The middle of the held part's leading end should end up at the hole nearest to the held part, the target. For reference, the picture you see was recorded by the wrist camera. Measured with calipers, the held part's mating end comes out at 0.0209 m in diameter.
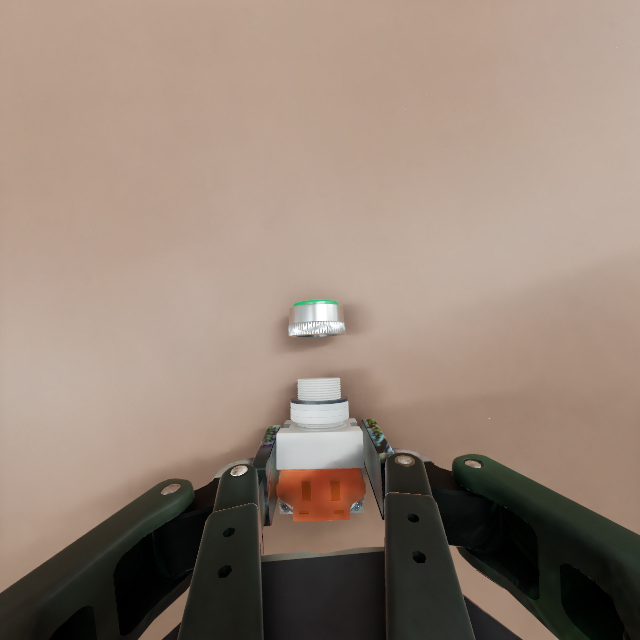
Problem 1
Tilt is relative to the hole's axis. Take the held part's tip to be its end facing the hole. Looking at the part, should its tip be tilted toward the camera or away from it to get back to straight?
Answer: toward
